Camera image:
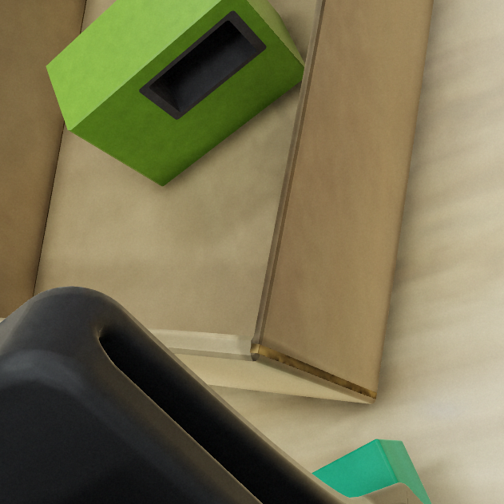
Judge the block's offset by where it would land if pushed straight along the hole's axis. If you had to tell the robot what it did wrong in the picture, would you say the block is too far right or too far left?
I'd say it's too far left.

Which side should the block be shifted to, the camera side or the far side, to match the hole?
The camera side, 2.9 mm.

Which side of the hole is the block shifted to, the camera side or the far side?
The far side, 2.9 mm.

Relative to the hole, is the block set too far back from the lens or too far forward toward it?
Too far back from the lens, 2.9 mm.
